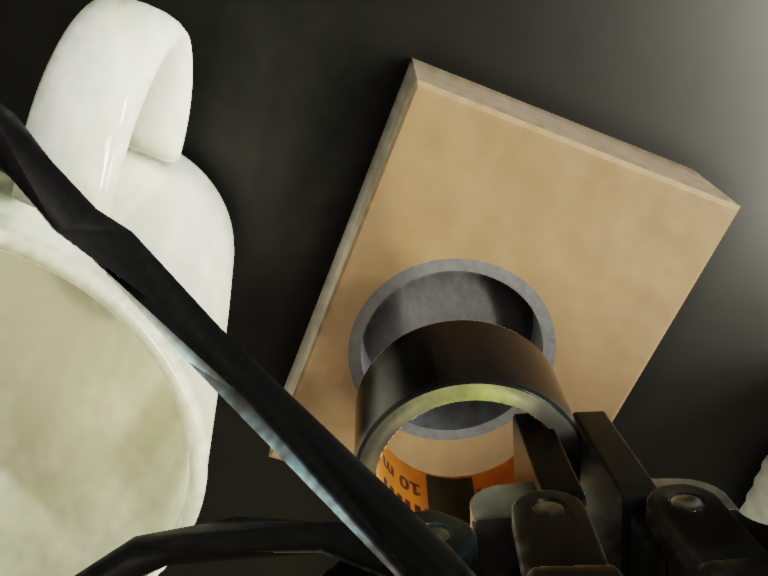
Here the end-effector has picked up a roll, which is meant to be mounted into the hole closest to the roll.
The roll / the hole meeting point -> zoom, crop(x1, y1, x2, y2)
crop(260, 156, 680, 576)
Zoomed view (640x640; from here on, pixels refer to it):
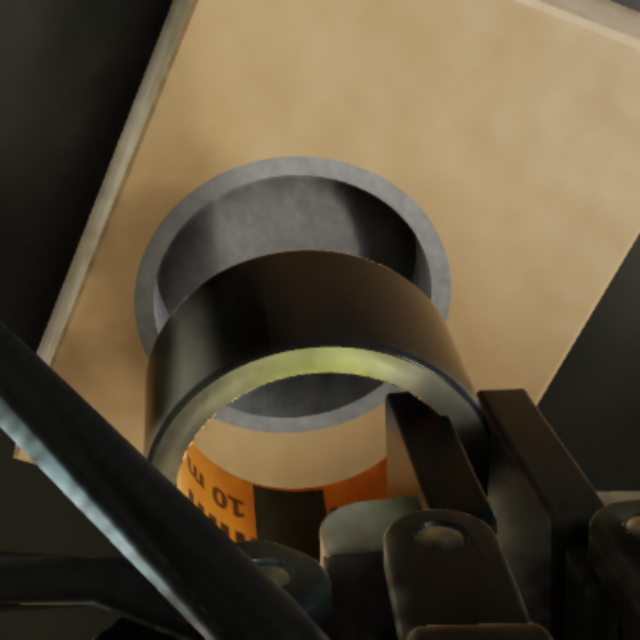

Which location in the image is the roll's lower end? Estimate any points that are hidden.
(301, 386)

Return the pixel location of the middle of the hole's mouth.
(292, 302)

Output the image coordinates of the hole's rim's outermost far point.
(311, 417)

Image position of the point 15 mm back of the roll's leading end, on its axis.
(309, 446)

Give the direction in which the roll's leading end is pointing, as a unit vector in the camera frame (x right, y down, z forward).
[0.00, -0.42, 0.91]

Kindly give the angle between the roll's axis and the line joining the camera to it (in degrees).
34°

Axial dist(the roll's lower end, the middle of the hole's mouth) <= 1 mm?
no

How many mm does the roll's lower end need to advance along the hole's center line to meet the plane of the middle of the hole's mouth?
32 mm

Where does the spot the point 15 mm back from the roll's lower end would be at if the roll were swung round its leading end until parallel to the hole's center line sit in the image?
(310, 445)

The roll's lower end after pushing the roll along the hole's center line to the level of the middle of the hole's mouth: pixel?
(284, 284)

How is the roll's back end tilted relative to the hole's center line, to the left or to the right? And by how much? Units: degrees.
0°

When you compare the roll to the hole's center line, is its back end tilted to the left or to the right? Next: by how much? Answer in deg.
0°

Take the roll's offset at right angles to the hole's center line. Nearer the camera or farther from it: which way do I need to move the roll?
Farther from it.

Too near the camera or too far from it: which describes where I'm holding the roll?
Too near the camera.
